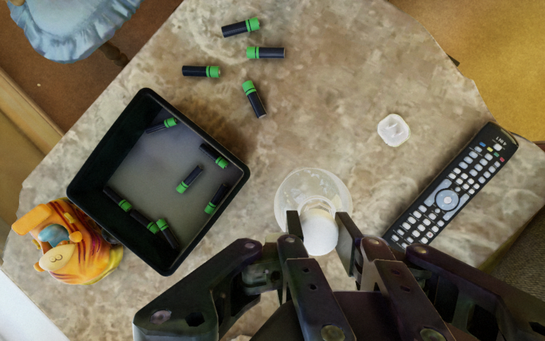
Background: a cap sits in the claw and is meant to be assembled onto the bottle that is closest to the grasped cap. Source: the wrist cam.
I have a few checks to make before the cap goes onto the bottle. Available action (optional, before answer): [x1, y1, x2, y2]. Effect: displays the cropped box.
[270, 190, 370, 290]
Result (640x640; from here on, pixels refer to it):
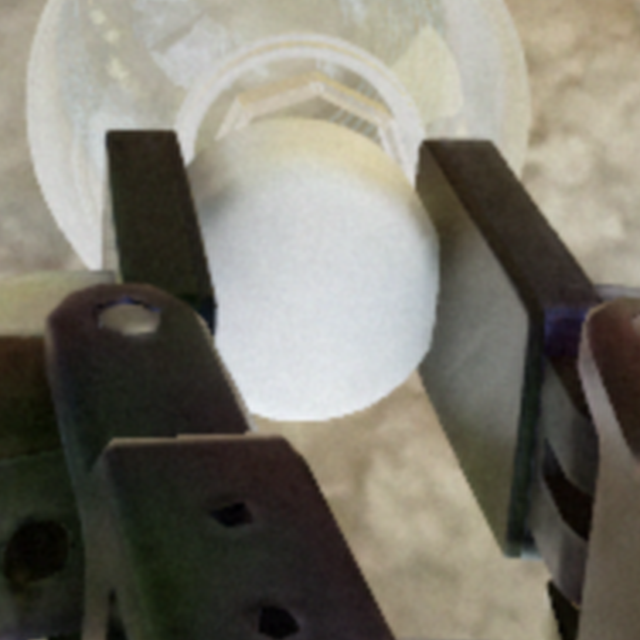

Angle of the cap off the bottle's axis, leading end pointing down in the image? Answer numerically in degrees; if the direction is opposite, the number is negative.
-10

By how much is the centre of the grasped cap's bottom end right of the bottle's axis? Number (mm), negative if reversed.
-2.8

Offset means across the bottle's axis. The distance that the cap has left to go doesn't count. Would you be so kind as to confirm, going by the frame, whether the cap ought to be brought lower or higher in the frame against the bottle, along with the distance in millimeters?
Higher, 4.6 mm

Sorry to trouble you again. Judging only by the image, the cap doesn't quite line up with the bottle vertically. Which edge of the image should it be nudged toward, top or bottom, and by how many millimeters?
Top, 4.6 mm

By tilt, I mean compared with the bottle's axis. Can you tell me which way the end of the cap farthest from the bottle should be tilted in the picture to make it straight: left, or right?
Left

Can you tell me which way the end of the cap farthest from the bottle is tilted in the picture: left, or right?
Right
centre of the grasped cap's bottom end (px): [288, 248]
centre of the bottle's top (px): [312, 189]
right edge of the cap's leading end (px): [426, 246]
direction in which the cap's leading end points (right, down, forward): [-0.01, -0.20, 0.98]

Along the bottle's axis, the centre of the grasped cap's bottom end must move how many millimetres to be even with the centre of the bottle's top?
Hard to tell when looking along the axis: probably 3 to 22 mm. A look from the side would help.
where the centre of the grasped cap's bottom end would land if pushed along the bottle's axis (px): [284, 234]
